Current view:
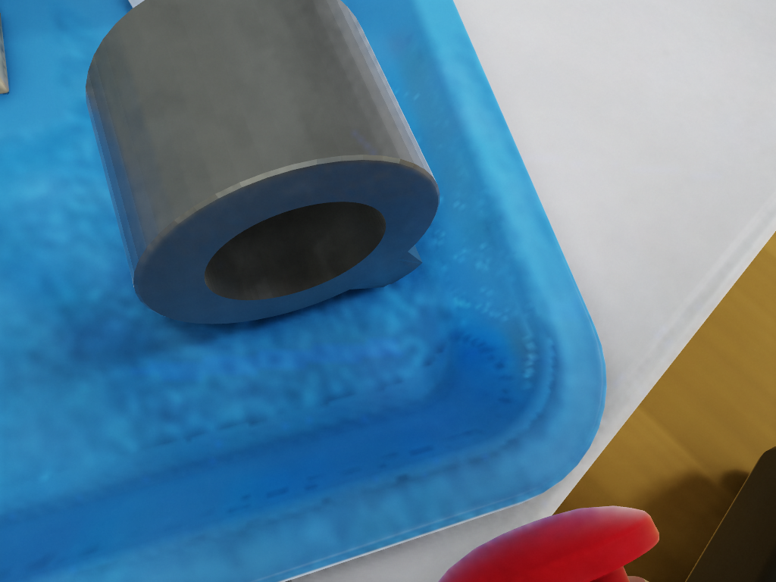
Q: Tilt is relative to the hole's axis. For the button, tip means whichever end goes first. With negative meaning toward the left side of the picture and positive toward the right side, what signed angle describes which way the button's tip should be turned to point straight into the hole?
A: -1.6°
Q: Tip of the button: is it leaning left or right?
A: Right.
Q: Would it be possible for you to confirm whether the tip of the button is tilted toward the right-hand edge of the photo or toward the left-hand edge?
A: It is tilted toward the right-hand edge.
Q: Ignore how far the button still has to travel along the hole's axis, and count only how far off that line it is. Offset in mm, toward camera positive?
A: 10.3 mm
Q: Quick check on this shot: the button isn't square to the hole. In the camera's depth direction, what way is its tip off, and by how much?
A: Away from the camera, 4.6°
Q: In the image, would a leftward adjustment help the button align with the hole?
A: Yes
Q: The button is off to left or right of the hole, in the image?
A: Right
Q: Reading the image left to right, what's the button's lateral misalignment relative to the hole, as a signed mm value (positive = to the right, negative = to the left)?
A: +21.2 mm
